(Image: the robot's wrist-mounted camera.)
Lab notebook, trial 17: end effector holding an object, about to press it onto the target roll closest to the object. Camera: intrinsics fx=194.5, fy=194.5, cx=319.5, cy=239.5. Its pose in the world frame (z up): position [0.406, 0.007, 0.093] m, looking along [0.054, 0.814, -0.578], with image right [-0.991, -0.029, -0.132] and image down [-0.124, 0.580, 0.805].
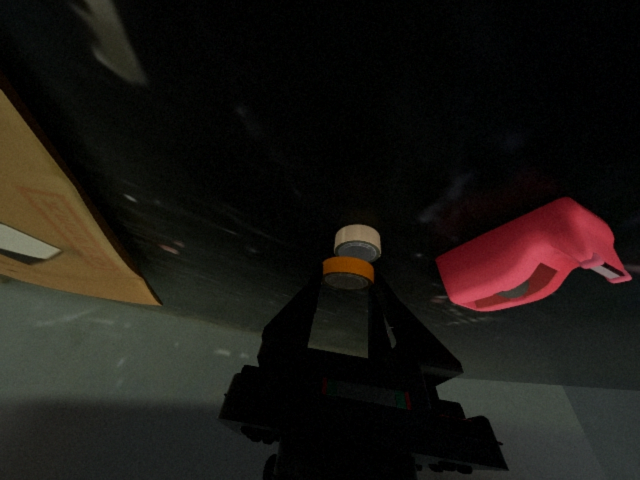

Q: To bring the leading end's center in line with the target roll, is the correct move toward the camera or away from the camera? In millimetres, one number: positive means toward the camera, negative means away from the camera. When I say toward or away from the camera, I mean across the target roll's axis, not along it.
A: -7.4

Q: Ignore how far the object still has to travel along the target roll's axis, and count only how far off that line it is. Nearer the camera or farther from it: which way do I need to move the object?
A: Farther from it.

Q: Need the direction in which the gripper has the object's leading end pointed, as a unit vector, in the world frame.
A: [-0.01, -0.08, -1.00]

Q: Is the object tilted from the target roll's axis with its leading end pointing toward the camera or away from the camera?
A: toward

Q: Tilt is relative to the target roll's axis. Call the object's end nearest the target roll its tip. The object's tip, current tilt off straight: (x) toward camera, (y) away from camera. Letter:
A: x

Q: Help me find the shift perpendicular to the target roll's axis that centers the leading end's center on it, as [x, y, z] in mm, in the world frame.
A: [-8.8, 6.3, 0.0]

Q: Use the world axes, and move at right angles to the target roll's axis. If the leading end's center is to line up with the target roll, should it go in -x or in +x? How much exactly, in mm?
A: -x, 8.8 mm

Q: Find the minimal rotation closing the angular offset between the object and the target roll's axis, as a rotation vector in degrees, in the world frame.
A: [5, -1, 0]

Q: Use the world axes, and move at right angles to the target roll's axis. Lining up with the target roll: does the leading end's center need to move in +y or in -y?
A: +y

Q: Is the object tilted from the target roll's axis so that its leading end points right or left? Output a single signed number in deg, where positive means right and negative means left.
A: 1
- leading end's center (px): [347, 267]
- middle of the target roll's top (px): [356, 253]
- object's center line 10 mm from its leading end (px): [346, 279]
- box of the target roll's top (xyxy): [334, 239, 380, 264]
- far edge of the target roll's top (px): [356, 264]
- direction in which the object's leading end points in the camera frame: [0.14, -0.85, 0.51]
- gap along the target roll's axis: 19.6 mm
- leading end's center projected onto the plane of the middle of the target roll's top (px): [348, 248]
